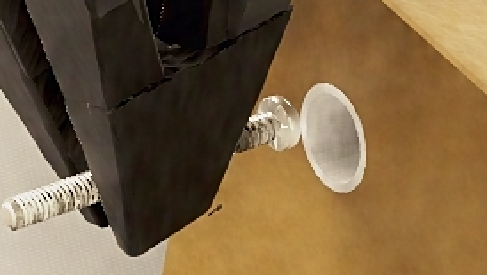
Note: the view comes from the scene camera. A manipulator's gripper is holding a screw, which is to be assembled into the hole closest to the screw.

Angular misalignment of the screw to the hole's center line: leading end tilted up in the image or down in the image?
up

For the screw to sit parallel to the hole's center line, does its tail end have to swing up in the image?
yes

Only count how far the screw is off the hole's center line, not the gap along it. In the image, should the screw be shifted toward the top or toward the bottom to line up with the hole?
Toward the bottom

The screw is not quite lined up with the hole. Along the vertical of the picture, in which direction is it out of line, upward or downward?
Upward

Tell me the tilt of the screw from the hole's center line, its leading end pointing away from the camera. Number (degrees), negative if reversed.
2

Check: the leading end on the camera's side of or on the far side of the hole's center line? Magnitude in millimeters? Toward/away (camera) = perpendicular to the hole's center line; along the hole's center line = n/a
far side, 4.5 mm

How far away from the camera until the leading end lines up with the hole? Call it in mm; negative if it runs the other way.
-4.5

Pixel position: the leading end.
[290, 119]

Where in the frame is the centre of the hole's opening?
[332, 138]

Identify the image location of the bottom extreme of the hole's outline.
[344, 183]

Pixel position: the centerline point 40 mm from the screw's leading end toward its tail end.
[24, 209]

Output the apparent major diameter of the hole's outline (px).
92 px

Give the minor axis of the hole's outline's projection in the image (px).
50 px

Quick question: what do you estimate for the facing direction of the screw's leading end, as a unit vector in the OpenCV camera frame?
[0.79, -0.27, 0.54]

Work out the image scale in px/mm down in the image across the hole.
8.0

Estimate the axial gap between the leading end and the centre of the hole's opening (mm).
2.6 mm

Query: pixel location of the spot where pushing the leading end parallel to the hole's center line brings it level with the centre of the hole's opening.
[306, 114]

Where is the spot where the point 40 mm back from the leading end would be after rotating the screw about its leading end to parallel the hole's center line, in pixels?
[13, 189]

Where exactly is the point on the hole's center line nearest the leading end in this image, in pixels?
[316, 142]
